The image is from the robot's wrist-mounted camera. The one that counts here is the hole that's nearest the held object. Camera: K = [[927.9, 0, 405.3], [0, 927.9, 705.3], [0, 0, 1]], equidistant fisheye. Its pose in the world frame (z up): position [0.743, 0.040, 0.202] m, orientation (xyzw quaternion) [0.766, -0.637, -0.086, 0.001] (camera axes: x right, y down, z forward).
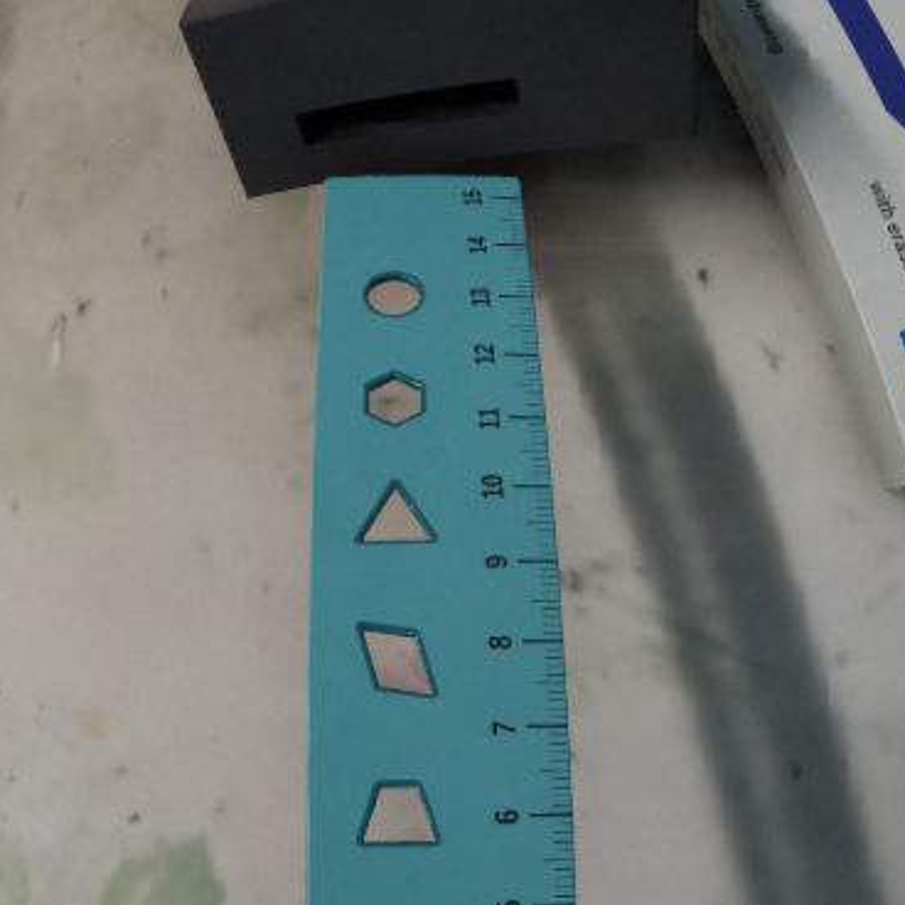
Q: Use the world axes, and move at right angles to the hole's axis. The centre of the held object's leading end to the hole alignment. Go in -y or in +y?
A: +y

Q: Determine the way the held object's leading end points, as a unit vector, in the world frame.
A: [0.91, 0.22, -0.35]

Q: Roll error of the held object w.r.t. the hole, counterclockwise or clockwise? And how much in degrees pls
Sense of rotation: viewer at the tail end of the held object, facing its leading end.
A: 11° clockwise

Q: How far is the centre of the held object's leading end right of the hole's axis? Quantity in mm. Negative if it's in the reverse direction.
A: +1.7

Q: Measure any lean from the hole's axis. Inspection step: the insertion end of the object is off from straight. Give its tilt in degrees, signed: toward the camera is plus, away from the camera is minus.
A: 10°

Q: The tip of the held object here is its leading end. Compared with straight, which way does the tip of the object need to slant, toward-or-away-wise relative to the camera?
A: Away from the camera

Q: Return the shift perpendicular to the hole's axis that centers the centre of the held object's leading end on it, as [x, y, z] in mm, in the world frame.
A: [3.9, 1.9, 7.2]

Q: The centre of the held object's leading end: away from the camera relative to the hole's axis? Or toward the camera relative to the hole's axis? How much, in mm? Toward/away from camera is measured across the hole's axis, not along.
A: 8.2 mm away

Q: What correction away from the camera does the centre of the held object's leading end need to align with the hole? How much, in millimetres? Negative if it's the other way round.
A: -8.2
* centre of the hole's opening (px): (408, 110)
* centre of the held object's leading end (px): (422, 178)
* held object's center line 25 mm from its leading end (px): (426, 300)
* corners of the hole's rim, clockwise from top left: (294, 114), (517, 78), (521, 112), (304, 146)
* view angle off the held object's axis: 43°
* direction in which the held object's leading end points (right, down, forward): [-0.01, -0.97, 0.25]

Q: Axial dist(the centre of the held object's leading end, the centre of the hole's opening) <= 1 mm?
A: no
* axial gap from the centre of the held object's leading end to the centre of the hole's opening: 7.8 mm
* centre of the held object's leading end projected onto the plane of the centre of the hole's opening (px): (421, 153)
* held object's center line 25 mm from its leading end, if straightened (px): (427, 277)
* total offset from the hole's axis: 8.4 mm
